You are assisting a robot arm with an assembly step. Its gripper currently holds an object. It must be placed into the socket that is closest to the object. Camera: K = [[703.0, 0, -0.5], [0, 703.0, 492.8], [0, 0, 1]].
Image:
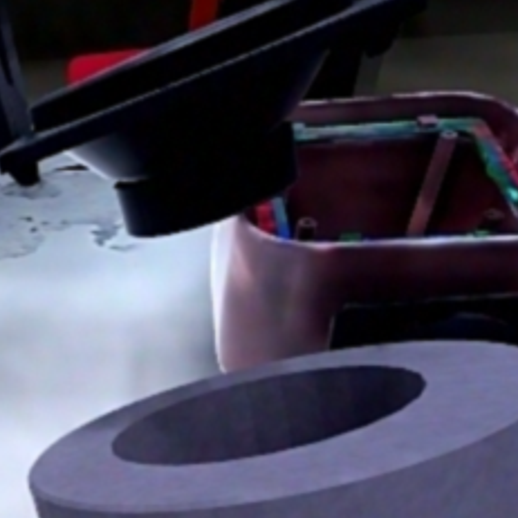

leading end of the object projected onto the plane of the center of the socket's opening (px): [246, 383]
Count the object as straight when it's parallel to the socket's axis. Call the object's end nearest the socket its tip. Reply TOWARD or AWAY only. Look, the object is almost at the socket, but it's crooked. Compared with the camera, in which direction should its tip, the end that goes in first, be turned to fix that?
TOWARD
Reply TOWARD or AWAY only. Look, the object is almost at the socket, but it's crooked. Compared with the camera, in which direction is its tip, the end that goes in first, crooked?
AWAY
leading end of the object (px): [209, 206]
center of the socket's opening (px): [255, 411]
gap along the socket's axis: 30.1 mm
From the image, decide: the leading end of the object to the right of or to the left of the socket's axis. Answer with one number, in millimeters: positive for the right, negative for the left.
-0.5
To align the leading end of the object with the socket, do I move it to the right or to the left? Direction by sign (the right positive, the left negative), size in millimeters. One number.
0.5
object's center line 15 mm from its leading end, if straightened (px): [189, 109]
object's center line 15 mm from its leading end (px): [189, 109]
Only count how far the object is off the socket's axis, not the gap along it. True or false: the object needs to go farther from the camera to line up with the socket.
False
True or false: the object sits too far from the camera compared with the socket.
True
